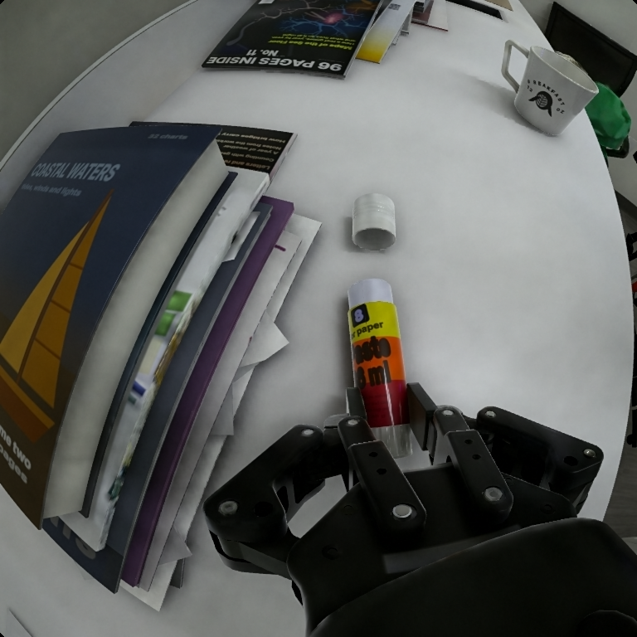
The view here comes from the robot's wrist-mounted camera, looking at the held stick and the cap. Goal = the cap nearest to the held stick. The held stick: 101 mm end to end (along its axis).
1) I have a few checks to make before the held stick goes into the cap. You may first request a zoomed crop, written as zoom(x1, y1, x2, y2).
zoom(190, 110, 530, 450)
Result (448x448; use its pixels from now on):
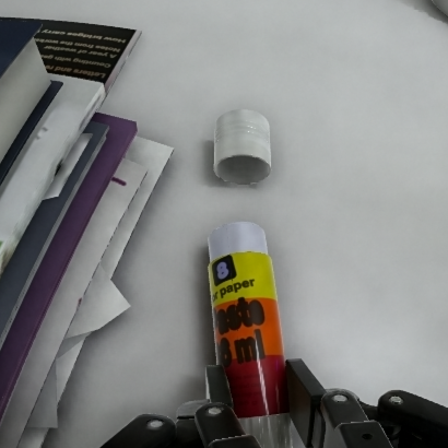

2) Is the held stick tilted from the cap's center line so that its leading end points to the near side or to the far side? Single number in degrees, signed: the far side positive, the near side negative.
+1

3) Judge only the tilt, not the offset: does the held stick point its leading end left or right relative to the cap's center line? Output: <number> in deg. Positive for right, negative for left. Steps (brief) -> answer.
Leading end at [235, 232]
50 mm back along its center line: [248, 337]
If it were straight, that would be at [232, 338]
The difference has a component of 16.2 px right
At about 2.3 px/mm, that's 16.2 / 2.3 = 7.0 mm
Its tail end leans asin(7.0 / 50) = 8° that way, so its leading end points left
So: -8

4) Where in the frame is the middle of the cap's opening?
[242, 170]

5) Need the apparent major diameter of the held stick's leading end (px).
52 px

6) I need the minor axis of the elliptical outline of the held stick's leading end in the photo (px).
22 px

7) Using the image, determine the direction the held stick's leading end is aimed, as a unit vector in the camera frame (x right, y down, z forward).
[-0.06, -0.94, 0.33]

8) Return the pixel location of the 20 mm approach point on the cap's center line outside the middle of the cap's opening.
[242, 205]

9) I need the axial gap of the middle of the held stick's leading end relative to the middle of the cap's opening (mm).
34.0 mm

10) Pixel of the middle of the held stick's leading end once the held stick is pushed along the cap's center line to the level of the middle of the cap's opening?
[236, 170]
